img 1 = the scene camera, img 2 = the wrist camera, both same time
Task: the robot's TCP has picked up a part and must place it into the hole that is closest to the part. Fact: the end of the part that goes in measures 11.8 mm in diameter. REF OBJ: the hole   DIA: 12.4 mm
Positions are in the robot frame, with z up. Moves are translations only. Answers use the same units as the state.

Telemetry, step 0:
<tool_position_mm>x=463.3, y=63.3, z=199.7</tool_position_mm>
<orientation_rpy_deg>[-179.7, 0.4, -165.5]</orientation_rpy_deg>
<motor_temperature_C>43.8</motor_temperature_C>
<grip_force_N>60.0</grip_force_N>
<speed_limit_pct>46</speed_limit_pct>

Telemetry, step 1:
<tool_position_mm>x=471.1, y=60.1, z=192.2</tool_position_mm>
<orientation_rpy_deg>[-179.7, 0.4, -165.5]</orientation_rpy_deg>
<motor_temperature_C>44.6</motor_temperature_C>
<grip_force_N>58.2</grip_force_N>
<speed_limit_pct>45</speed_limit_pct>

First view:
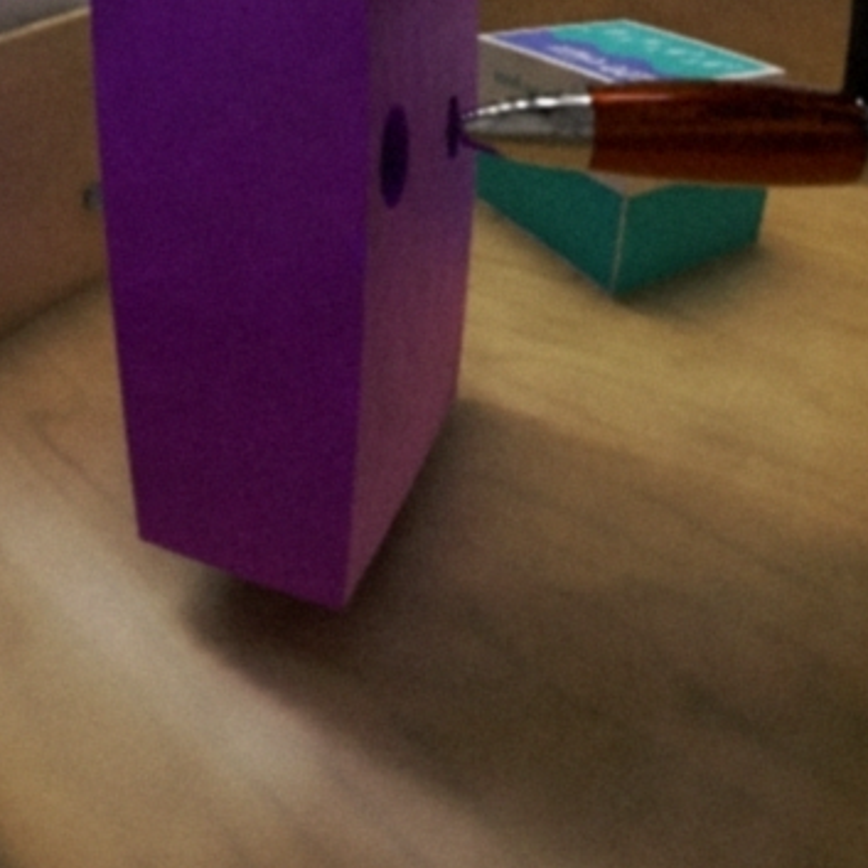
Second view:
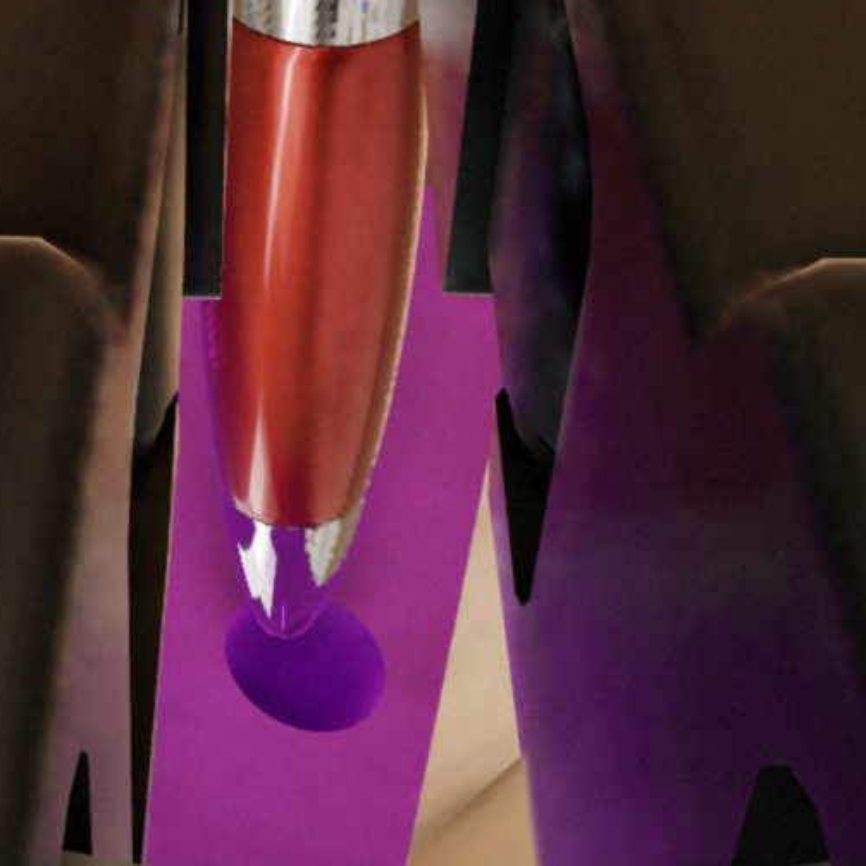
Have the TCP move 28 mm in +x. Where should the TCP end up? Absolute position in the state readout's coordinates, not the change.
x=499.1, y=60.1, z=192.2

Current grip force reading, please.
58.2 N

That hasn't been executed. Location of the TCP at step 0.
x=463.3, y=63.3, z=199.7
